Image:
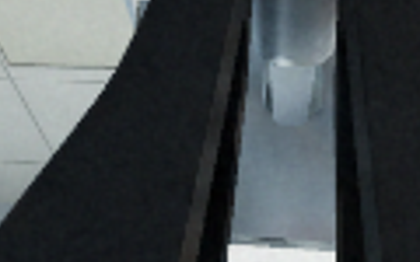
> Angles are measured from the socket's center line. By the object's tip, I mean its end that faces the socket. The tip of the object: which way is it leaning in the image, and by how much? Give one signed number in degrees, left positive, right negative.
1.6°
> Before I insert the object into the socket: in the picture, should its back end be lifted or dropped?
Dropped
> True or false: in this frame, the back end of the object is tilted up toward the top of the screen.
True
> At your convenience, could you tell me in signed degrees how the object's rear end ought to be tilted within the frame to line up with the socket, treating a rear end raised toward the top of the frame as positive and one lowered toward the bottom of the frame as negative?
-9.7°
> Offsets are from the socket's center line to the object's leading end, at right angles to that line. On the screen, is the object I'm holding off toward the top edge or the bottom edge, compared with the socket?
bottom
